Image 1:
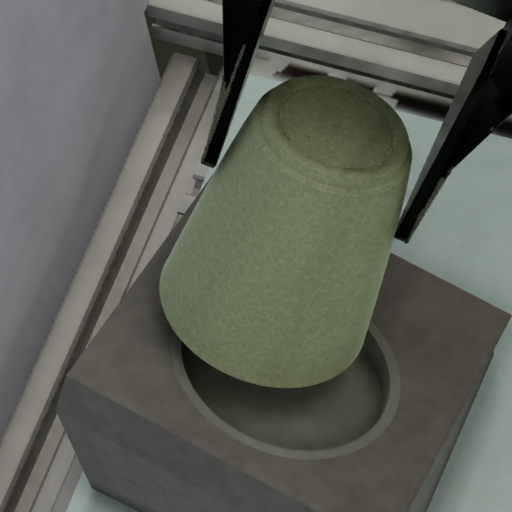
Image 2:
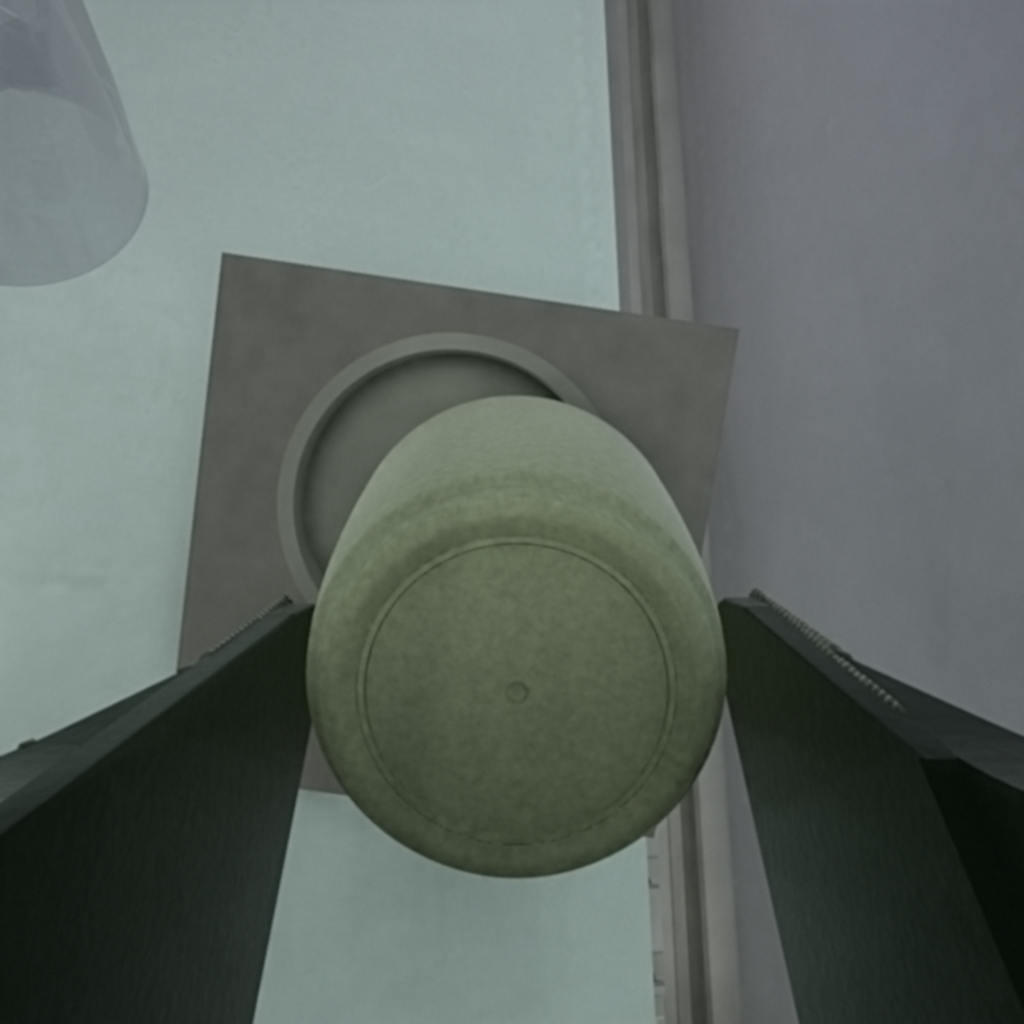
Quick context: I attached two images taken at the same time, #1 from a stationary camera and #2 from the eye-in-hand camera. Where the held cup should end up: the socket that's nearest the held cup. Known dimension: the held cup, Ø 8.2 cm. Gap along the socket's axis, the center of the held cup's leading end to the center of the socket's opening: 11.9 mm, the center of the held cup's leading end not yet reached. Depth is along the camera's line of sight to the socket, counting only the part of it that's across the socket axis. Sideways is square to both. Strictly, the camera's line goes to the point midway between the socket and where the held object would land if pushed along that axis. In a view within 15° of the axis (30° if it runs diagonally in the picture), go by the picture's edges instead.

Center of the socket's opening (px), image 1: (286, 363)
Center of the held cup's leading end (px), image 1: (262, 306)
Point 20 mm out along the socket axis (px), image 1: (300, 330)
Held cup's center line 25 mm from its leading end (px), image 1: (280, 262)
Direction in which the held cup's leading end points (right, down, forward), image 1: [-0.20, 0.64, 0.74]
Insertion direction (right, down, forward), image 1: [-0.19, 0.62, 0.76]
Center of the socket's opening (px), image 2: (451, 509)
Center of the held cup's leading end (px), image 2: (514, 562)
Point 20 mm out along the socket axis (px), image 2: (445, 517)
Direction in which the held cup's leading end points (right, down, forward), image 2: [0.00, -0.12, 0.99]
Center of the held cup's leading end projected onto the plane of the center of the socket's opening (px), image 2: (514, 555)
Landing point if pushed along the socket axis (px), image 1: (254, 325)
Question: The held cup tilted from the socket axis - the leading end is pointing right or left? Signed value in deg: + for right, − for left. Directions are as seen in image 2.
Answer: 0
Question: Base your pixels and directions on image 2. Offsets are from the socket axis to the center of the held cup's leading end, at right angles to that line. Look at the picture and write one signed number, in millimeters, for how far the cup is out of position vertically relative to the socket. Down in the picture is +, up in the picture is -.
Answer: +12.1 mm
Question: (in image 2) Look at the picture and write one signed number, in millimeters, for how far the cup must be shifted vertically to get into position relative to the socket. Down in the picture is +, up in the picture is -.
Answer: -12.1 mm
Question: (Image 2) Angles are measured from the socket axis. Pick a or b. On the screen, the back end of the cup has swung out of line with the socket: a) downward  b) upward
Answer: a
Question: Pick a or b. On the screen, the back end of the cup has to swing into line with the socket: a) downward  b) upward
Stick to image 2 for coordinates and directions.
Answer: b
